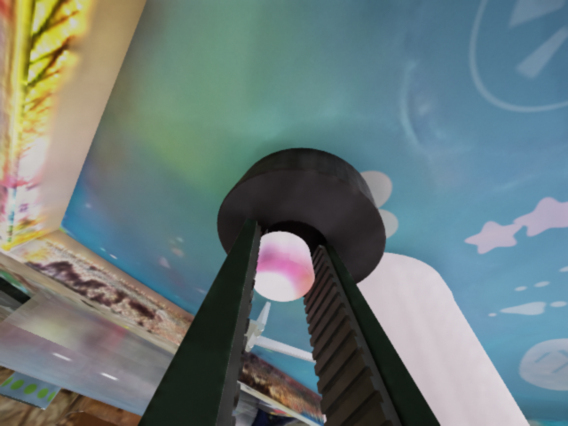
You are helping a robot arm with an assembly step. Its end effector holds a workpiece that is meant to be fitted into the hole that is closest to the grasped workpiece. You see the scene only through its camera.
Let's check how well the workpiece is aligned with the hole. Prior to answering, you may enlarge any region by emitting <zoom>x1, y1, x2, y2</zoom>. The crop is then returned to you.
<zoom>200, 170, 360, 330</zoom>
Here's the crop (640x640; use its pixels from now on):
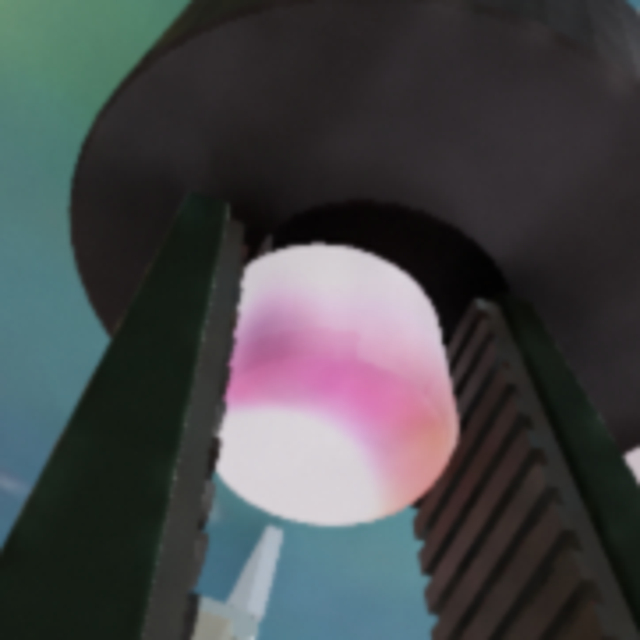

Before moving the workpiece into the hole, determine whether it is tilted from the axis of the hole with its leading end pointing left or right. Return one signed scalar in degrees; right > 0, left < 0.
-9

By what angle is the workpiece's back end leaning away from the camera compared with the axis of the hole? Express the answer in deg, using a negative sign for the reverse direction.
-8

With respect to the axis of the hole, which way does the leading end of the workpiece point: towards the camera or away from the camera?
away

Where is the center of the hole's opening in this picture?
(380, 306)

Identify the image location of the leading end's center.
(326, 339)

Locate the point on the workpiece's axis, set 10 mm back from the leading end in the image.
(325, 403)

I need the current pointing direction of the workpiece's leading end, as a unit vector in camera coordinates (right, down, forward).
[0.00, -0.48, 0.88]

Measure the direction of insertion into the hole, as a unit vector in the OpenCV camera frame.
[0.18, -0.56, 0.81]

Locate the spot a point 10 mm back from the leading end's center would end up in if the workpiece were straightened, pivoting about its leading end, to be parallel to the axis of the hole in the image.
(309, 408)

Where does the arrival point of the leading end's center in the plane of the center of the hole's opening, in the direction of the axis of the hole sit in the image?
(336, 301)
